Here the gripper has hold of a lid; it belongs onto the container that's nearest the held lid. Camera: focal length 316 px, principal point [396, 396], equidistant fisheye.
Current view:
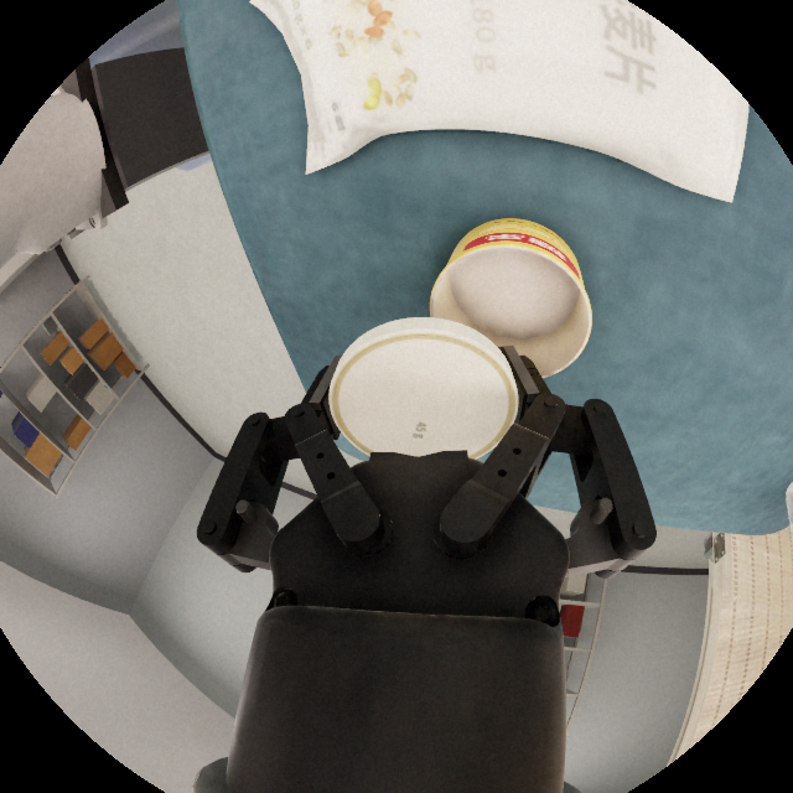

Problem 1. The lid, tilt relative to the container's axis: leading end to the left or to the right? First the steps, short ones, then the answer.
Leading end at [423, 399]
10 mm back along its center line: [422, 416]
If it were straight, that would be at [416, 418]
The difference has a component of 6.1 px to the right
At about 2.54 px/mm, that's 6.1 / 2.54 = 2.4 mm
Its rear end leans asin(2.4 / 10) = 14° that way, so its leading end points to the left
So: left
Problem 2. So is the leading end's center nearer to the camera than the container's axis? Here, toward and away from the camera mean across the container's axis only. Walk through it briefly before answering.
Leading end at [423, 399], container at [509, 323]
Gap along the axis ≈ 34.5 mm
Pushed straight on, it lands at [444, 345]
Its miss has a component of 40.3 px further from the camera
Scale that way ≈ 1.7 px/mm
Offset = 40.3 / 1.7 = 23.7 mm
So: no
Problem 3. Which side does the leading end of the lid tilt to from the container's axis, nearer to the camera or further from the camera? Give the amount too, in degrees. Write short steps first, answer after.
Leading end at [423, 399]
10 mm back along its center line: [422, 416]
If it were straight, that would be at [416, 418]
The difference has a component of 2.7 px nearer to the camera
At about 1.43 px/mm, that's 2.7 / 1.43 = 1.9 mm
Its rear end leans asin(1.9 / 10) = 11° that way, so its leading end points further from the camera
So: further, 11°
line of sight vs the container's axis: 36°
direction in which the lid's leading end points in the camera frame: [0.09, -0.66, 0.75]
